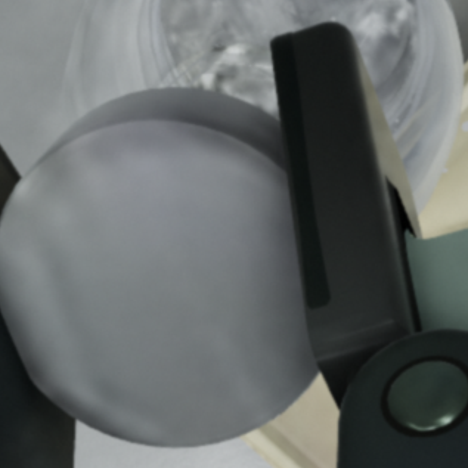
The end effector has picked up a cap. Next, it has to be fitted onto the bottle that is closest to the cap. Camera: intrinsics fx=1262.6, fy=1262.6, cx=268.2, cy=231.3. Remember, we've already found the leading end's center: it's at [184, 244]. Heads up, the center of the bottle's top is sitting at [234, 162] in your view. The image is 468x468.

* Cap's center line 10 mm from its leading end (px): [167, 284]
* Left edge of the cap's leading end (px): [24, 240]
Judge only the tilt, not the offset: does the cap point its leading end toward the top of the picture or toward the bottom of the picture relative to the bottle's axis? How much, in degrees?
3 degrees up
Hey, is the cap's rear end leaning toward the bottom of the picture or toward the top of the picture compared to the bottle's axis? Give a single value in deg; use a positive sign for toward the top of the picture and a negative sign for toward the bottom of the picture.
-3
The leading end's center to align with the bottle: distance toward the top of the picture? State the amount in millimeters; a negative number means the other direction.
0.6
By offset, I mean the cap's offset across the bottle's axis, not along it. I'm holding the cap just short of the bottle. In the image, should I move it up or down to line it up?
up
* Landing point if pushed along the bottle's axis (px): [218, 167]
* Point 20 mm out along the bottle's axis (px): [217, 206]
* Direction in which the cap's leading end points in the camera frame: [0.08, -0.32, 0.94]
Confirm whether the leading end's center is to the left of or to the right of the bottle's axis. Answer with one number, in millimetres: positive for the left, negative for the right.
1.9
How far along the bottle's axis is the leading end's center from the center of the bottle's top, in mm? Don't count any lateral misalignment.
Unclear when looking along the axis: probably 25 to 41 mm. A side view would settle it.
